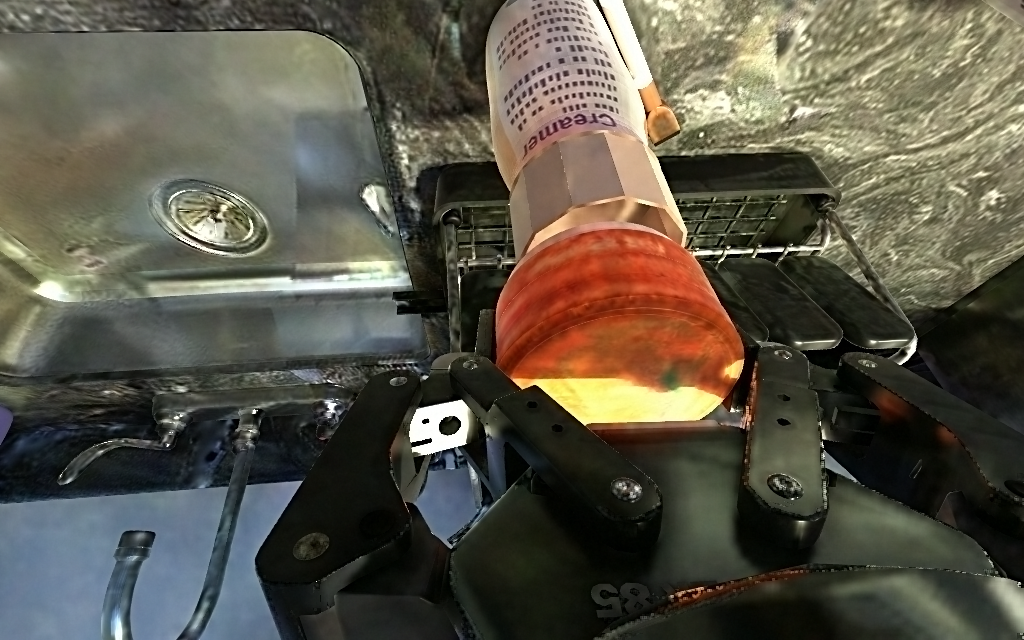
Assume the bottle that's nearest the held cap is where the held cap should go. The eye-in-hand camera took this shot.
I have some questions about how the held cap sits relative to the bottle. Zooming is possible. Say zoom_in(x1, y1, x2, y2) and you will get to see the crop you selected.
zoom_in(410, 50, 830, 470)
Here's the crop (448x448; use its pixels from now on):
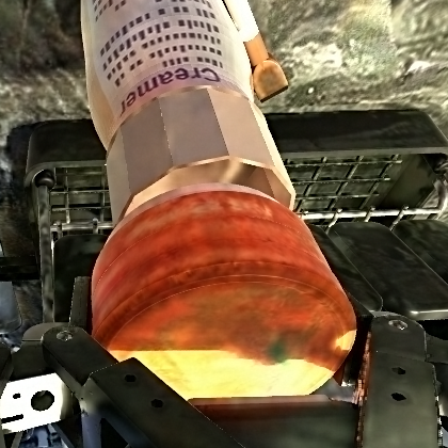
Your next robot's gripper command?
Tilt the held cap's back end 11 degrees away from the camera, pivoting on its leading end. Shift the held cap 4.9 mm right and 4.4 mm away from the camera. Then slide it straight on.
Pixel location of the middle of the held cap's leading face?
(198, 267)
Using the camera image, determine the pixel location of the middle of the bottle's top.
(203, 226)
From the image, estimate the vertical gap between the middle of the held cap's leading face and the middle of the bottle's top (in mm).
19.9 mm
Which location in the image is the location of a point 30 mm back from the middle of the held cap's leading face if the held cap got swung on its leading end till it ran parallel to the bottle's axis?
(217, 349)
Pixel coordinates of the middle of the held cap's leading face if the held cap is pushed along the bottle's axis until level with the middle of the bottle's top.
(187, 222)
